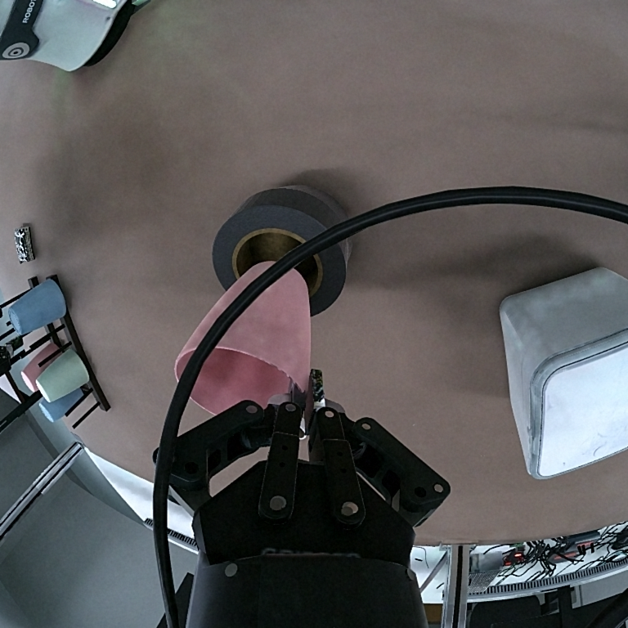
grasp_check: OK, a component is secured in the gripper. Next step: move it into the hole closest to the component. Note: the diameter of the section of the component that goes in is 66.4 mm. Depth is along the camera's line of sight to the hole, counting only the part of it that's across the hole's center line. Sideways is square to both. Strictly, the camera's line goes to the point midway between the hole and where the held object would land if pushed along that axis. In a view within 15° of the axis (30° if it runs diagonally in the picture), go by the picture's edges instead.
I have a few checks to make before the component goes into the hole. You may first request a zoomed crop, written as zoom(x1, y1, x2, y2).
zoom(110, 200, 360, 450)
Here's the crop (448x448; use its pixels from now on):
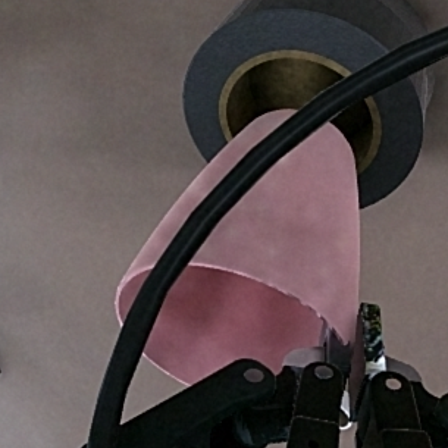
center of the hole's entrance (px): [297, 125]
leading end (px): [297, 157]
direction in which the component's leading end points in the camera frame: [0.13, -0.65, 0.75]
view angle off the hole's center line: 37 deg
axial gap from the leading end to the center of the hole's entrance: 4 mm
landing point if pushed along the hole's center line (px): [299, 152]
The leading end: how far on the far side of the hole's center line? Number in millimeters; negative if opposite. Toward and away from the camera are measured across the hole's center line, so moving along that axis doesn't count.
14
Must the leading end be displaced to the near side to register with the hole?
yes
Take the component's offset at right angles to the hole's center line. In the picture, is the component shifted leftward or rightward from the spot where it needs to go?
It's shifted rightward.
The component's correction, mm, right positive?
-5 mm
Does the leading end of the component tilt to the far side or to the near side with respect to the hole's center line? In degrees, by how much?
1 deg to the far side
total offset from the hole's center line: 15 mm
